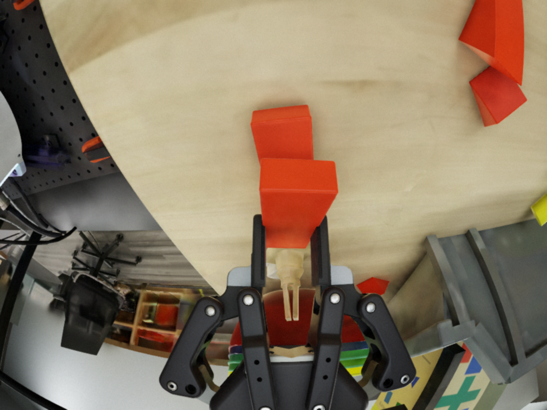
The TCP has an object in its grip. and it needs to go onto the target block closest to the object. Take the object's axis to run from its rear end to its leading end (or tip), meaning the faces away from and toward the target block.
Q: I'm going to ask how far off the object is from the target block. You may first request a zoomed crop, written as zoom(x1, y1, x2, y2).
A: zoom(130, 100, 370, 340)
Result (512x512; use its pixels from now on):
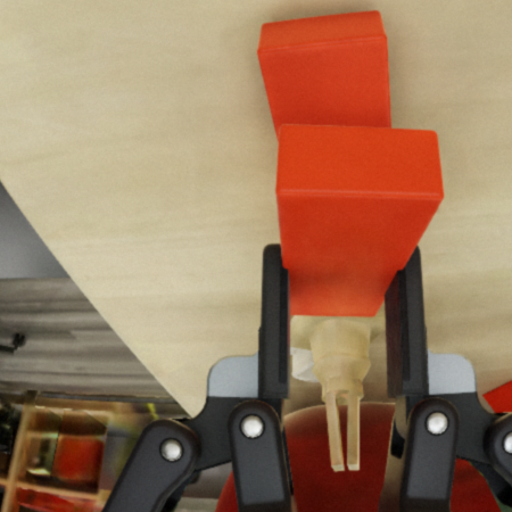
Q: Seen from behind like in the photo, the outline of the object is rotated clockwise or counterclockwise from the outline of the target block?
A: clockwise
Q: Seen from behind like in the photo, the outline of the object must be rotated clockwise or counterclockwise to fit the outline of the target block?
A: counterclockwise
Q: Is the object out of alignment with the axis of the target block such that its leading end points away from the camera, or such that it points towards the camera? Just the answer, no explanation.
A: Towards
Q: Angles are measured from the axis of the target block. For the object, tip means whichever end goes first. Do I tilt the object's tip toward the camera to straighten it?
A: No.
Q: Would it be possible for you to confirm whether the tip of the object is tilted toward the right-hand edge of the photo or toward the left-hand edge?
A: It is tilted toward the right-hand edge.
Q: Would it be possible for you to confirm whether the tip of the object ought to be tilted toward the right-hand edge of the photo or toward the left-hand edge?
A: It ought to be tilted toward the left-hand edge.
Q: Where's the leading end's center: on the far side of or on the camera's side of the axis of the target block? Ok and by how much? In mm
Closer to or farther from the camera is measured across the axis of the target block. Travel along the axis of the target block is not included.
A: Far side, 0.5 mm
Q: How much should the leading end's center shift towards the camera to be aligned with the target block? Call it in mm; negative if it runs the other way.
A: +0.5
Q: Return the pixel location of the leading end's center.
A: (341, 222)
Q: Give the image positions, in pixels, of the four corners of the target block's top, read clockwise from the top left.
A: (253, 49), (389, 34), (395, 272), (308, 280)
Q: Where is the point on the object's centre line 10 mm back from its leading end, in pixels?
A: (342, 258)
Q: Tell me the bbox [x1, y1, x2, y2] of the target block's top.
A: [253, 34, 395, 280]
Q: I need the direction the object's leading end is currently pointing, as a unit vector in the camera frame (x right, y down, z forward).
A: [0.02, -0.92, 0.40]
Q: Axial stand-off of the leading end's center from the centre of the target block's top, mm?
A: 13.5 mm
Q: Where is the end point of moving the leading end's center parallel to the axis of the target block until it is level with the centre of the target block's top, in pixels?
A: (339, 185)
